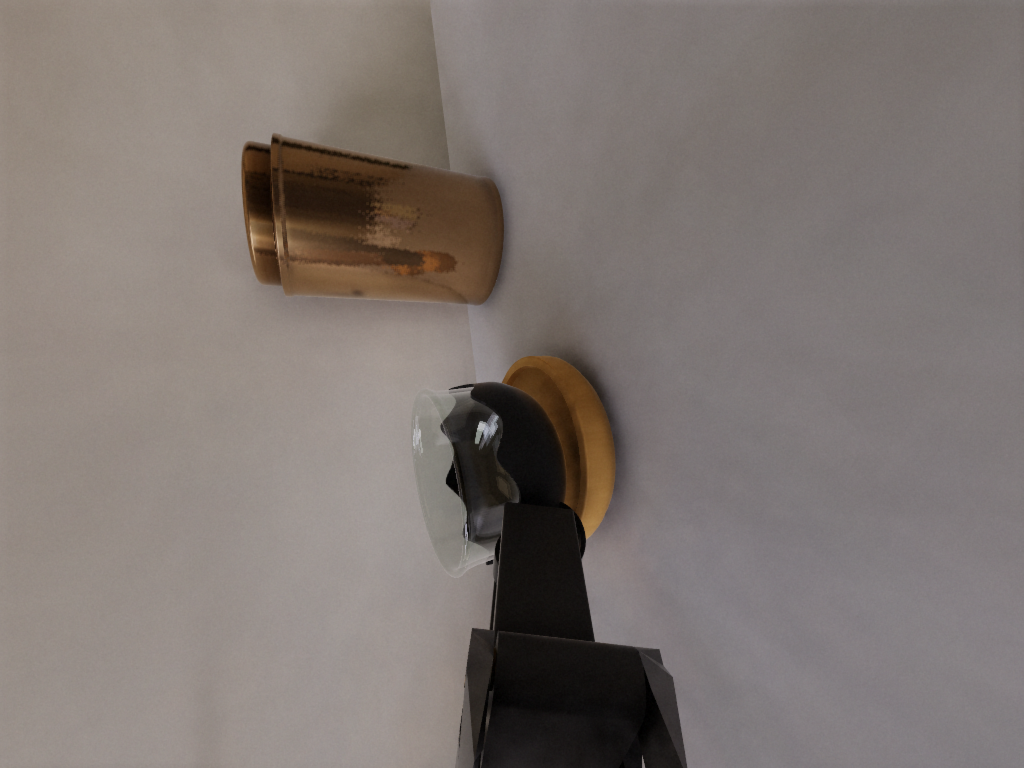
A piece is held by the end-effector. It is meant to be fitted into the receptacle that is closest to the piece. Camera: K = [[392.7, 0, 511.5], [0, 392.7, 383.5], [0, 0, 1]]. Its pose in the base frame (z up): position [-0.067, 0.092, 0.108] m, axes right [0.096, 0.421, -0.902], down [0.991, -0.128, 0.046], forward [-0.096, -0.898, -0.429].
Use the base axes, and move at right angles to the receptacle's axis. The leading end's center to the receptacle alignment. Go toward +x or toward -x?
-x

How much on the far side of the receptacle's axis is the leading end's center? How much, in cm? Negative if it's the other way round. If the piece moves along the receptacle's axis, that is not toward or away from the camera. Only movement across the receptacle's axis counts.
-0.93

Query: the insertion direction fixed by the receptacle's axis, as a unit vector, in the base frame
[0.00, 0.00, -1.00]
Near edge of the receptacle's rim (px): (577, 443)
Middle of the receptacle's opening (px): (530, 450)
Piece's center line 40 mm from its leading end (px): (451, 476)
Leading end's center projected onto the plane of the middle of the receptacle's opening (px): (540, 456)
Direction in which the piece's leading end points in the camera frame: [0.89, -0.12, 0.44]

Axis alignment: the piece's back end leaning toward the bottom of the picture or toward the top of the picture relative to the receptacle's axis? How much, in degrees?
Down, 4°

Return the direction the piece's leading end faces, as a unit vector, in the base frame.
[-0.07, 0.00, -1.00]

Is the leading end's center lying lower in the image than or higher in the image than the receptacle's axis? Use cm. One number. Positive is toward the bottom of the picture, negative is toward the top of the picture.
0.33

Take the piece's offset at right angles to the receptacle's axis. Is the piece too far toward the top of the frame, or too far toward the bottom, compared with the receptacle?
Too far toward the bottom
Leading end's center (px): (534, 457)
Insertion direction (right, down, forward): [0.90, -0.05, 0.43]
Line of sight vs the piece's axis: 63°
